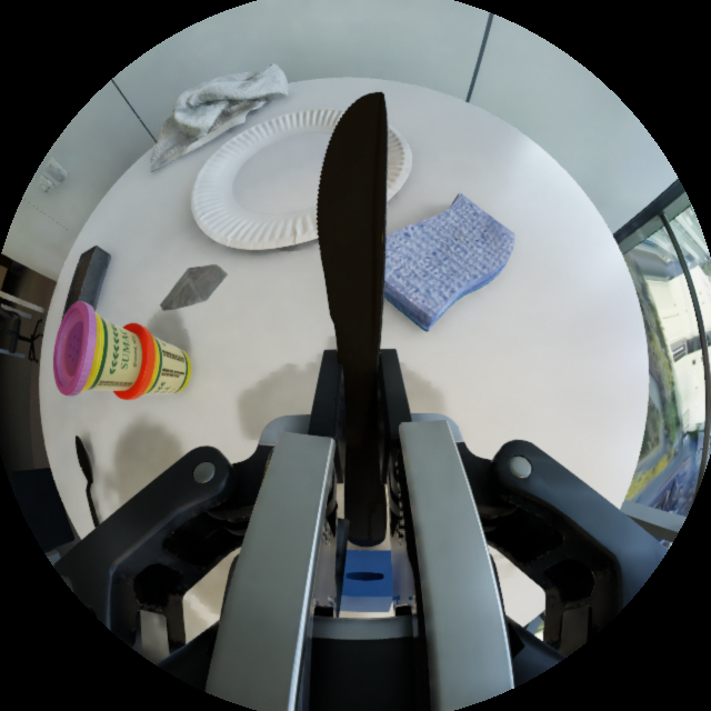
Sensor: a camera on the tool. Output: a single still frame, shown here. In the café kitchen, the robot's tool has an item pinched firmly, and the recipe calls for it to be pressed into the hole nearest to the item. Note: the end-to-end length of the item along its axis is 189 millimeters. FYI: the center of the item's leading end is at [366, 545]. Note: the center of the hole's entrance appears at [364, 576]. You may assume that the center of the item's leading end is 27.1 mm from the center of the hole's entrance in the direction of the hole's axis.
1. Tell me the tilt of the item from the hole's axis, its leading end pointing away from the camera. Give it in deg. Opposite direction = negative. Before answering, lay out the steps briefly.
Leading end at [366, 545]
50 mm back along its center line: [365, 483]
If it were straight, that would be at [367, 482]
The difference has a component of 1.2 px nearer to the camera
At about 1.72 px/mm, that's 1.2 / 1.72 = 0.7 mm
Its back end leans asin(0.7 / 50) = 1° that way, so its leading end points further from the camera
Answer: 1
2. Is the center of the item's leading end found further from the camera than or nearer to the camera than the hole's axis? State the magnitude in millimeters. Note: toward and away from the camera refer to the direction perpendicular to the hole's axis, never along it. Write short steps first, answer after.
Leading end at [366, 545], hole at [364, 576]
Gap along the axis ≈ 27.1 mm
Pushed straight in, it lands at [365, 566]
Its miss has a component of 9.7 px further from the camera
Scale that way ≈ 1.38 px/mm
Offset = 9.7 / 1.38 = 7.0 mm
Answer: 7.0 mm further
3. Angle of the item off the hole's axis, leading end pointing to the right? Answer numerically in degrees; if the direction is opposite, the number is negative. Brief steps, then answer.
Leading end at [366, 545]
50 mm back along its center line: [365, 483]
If it were straight, that would be at [367, 482]
The difference has a component of 1.6 px to the left
At about 2.54 px/mm, that's 1.6 / 2.54 = 0.6 mm
Its back end leans asin(0.6 / 50) = 1° that way, so its leading end points to the right
Answer: 1
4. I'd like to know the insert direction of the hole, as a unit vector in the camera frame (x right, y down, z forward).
[0.01, 0.96, 0.28]
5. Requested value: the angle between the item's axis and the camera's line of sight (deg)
30
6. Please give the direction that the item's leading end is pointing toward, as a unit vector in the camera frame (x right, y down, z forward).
[0.03, 0.96, 0.29]
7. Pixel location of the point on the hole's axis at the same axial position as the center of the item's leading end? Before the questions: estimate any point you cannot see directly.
[365, 556]
